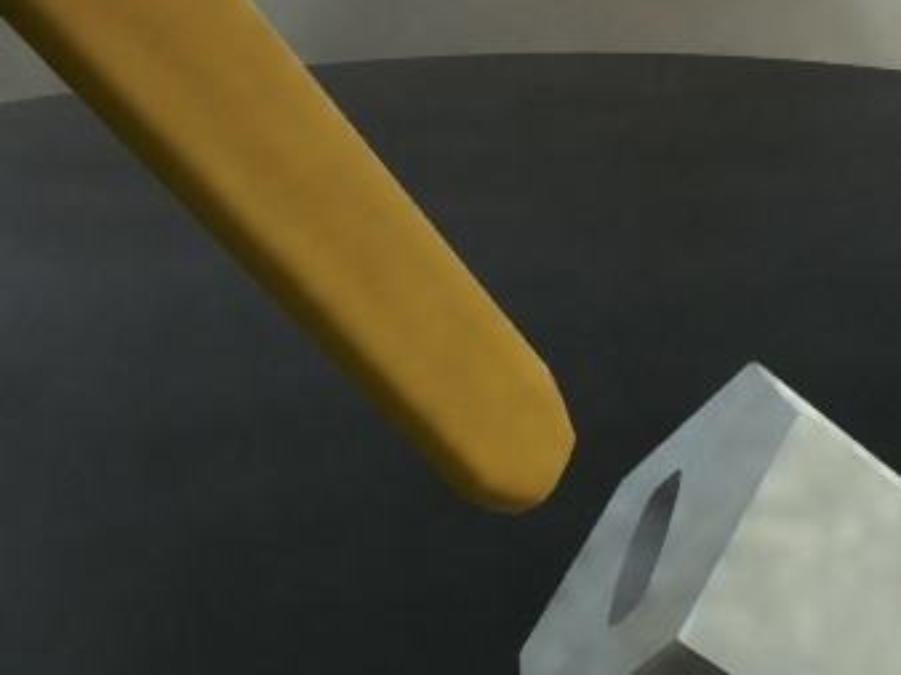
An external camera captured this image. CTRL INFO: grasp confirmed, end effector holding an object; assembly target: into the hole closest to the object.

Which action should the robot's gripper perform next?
Tilt the object's tail end 12° toward the bottom of the picture and 10° further from the camera, pivoting on its leading end. Then slide it straight in.
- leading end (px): (545, 473)
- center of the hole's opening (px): (645, 545)
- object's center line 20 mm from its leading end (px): (403, 318)
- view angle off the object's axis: 69°
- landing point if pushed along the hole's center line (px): (646, 543)
